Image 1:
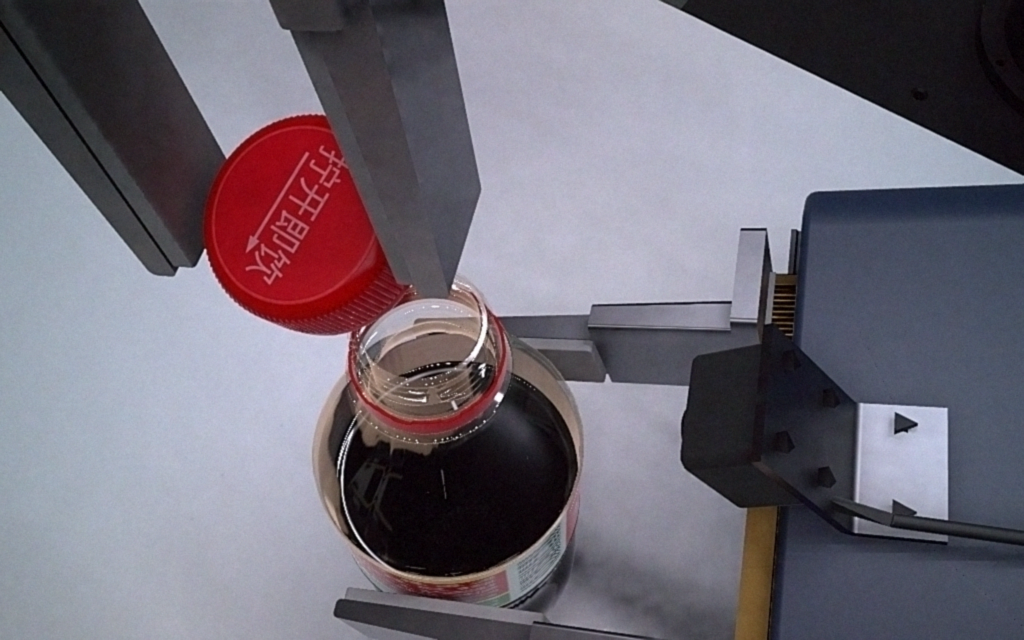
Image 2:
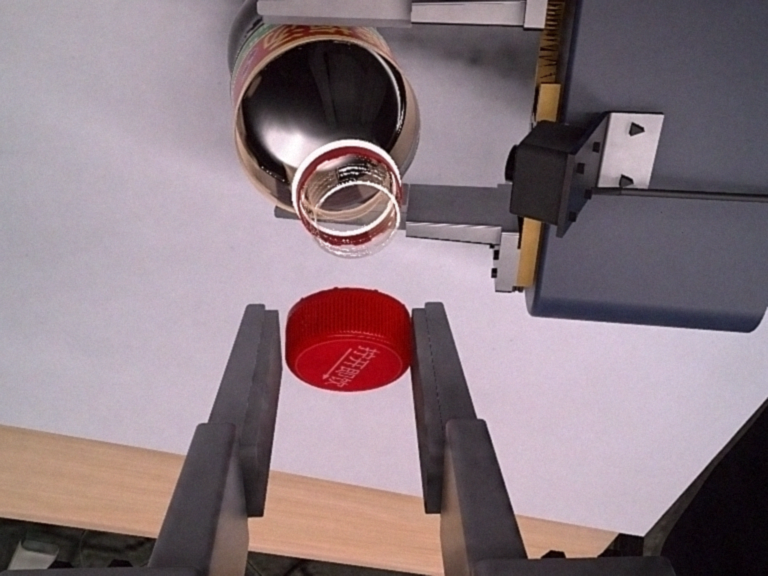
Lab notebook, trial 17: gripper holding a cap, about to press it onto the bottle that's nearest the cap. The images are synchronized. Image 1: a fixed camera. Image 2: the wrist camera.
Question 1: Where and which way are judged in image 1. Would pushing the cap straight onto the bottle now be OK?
Not yet. Swing the cap's tail end 17° to the right and 15° away from the viewer, pivoting on its leading end. Shift the cap 10 mm to the right and 2 mm away from the viewer. Then push it straight on.

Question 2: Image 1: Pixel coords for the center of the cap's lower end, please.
(333, 236)

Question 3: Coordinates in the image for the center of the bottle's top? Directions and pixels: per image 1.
(419, 323)

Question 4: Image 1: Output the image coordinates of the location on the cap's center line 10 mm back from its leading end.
(302, 218)

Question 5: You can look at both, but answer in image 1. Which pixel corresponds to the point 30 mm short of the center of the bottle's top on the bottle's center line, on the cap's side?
(398, 229)

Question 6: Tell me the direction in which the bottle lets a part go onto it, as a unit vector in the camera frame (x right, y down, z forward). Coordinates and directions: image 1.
[0.03, 0.48, 0.88]

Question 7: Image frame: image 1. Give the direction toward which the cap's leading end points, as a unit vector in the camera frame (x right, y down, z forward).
[0.25, 0.16, 0.96]

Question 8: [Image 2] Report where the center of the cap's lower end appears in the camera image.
(349, 320)

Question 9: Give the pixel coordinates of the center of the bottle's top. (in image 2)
(356, 220)

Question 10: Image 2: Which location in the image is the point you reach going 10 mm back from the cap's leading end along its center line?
(348, 356)

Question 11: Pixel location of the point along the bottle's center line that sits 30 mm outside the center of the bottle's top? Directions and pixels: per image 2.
(375, 282)

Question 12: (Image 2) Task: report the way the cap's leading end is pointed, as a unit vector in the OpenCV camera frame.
[-0.02, -0.83, 0.56]

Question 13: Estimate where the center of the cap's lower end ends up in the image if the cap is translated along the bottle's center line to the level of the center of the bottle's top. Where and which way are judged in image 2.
(329, 242)

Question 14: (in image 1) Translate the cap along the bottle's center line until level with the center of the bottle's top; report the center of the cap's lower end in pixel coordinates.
(370, 346)
